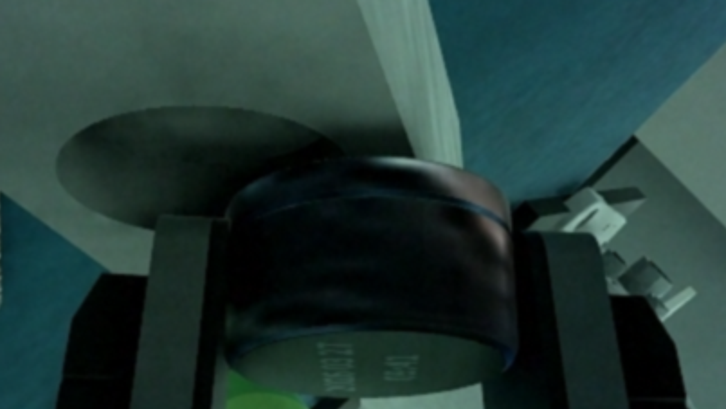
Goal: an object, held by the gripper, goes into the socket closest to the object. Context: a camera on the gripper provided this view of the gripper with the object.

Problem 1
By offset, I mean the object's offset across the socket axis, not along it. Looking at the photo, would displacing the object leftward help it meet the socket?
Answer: Yes

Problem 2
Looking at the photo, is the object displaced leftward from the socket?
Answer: No

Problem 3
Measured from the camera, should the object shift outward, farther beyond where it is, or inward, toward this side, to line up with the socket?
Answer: Inward

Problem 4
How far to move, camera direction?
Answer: 1.4 mm toward the camera.

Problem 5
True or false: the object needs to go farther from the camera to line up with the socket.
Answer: False
